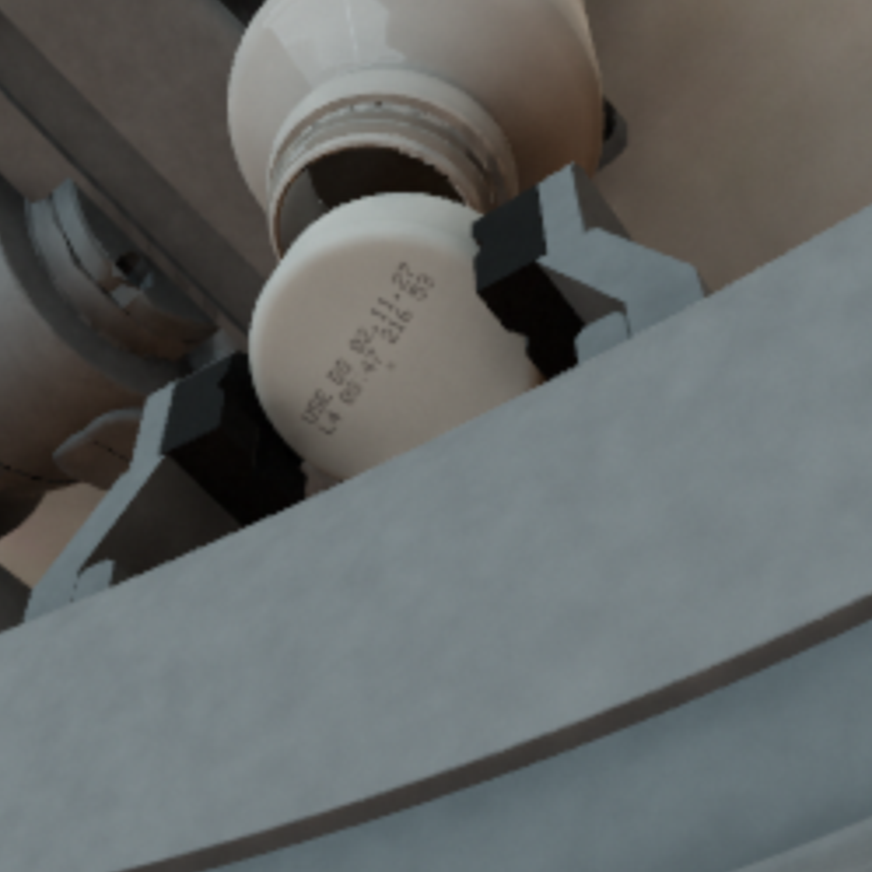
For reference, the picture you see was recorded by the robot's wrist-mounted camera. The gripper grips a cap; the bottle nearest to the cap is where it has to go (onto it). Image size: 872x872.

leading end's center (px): (409, 329)
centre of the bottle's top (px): (375, 237)
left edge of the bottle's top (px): (269, 206)
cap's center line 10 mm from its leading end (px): (396, 359)
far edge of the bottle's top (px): (350, 325)
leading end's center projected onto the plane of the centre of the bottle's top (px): (433, 236)

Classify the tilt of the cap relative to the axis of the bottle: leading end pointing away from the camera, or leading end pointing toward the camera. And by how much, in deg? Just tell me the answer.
away, 10 degrees

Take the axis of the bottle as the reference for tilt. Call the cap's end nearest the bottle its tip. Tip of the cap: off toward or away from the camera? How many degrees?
Away, 10°

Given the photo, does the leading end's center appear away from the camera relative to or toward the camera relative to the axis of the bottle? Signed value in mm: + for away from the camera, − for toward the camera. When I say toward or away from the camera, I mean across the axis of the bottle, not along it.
-3.0

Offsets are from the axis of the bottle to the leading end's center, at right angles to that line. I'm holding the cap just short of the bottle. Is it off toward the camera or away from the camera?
It's off toward the camera.
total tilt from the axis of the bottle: 11 degrees
